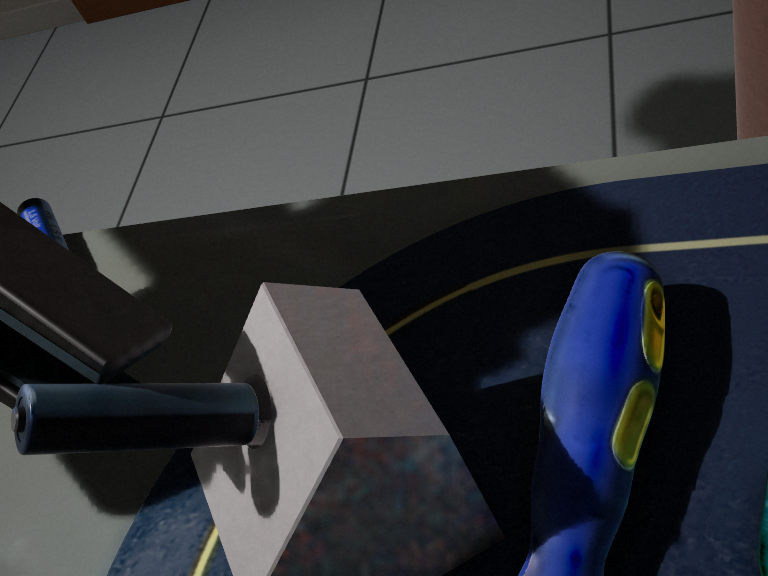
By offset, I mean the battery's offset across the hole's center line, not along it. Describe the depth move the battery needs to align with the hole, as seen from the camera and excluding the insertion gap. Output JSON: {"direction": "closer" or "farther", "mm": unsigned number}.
{"direction": "farther", "mm": 2.1}
